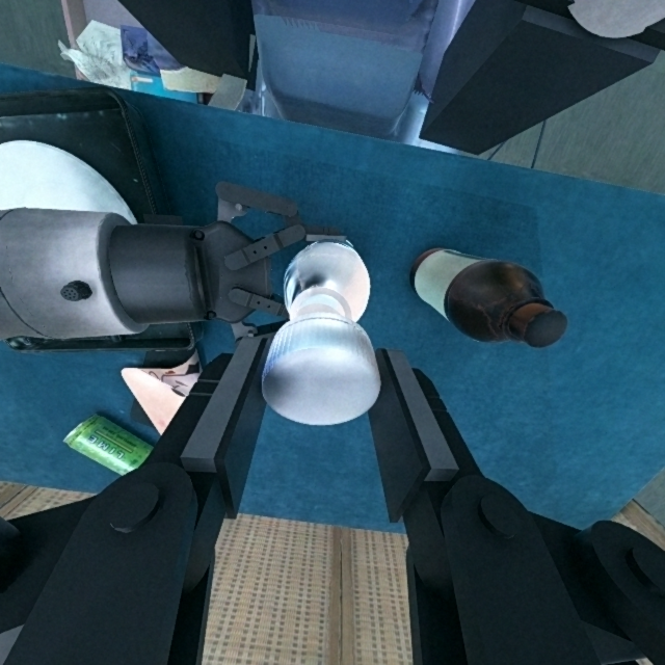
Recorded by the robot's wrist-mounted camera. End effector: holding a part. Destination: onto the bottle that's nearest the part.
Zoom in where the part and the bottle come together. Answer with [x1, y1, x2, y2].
[240, 220, 450, 430]
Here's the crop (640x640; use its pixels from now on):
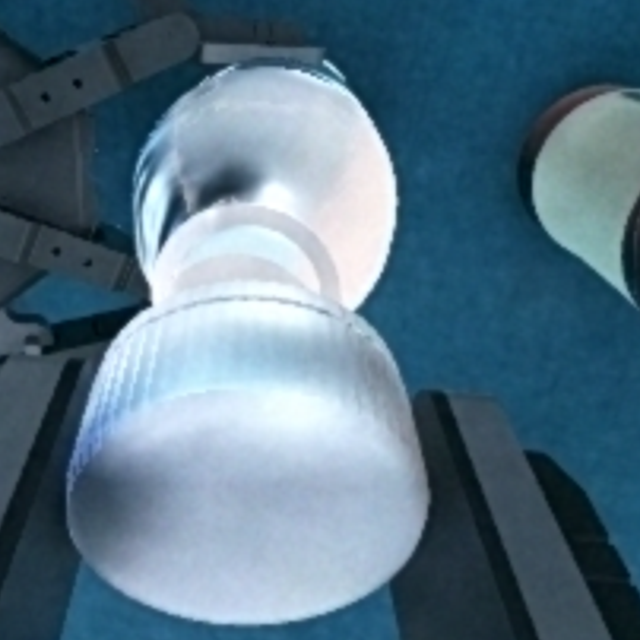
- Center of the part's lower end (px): (250, 402)
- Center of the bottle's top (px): (237, 335)
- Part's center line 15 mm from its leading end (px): (247, 516)
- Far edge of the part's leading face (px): (227, 498)
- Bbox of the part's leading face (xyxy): [98, 277, 400, 499]
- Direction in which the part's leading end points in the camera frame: [-0.02, -0.63, 0.78]
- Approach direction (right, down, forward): [0.03, -0.40, 0.92]
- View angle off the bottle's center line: 23 deg
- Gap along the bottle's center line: 31.1 mm
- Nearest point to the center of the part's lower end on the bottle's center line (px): (214, 444)
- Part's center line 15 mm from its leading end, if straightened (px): (238, 482)
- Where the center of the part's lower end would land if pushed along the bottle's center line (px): (264, 302)
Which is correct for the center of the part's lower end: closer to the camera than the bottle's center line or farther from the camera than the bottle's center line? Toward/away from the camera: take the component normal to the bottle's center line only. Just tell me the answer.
Closer
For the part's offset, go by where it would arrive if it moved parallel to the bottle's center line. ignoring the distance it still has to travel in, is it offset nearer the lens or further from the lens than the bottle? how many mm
nearer the lens, 5.9 mm
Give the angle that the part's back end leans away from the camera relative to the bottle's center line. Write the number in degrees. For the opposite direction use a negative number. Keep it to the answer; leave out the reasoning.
15
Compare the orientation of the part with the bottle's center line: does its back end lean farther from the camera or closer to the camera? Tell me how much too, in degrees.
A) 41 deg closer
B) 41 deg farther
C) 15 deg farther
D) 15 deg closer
C
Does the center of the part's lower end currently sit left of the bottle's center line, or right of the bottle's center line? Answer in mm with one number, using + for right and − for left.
3.0
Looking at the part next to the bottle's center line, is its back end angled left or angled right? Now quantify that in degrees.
Right, 5 deg
